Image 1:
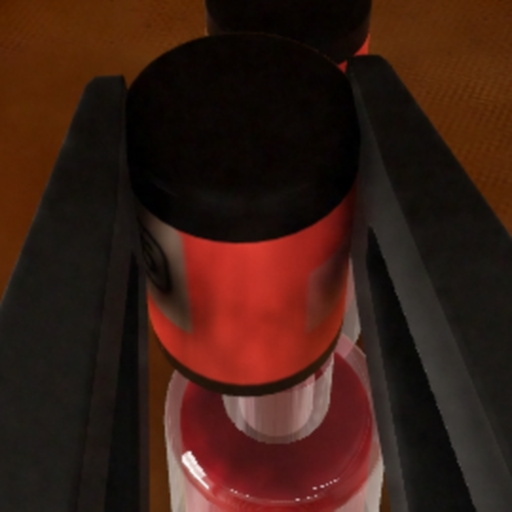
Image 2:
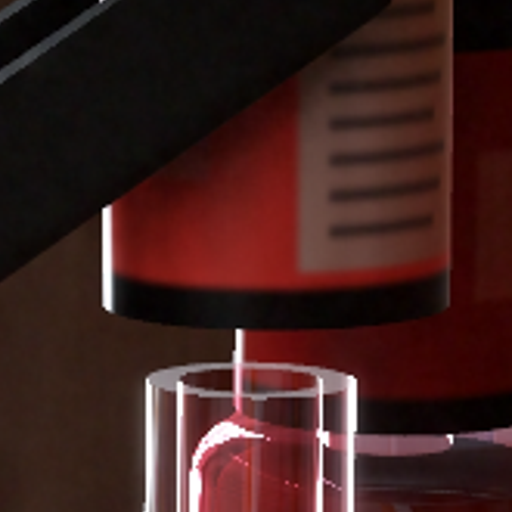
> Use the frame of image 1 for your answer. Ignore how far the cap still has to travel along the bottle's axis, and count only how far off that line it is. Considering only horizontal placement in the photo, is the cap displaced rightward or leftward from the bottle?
It's displaced leftward.
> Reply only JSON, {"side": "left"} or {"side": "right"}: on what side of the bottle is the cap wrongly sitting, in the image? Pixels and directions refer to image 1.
{"side": "left"}
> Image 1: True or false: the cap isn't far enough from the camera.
False
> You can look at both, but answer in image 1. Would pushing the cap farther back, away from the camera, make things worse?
Yes
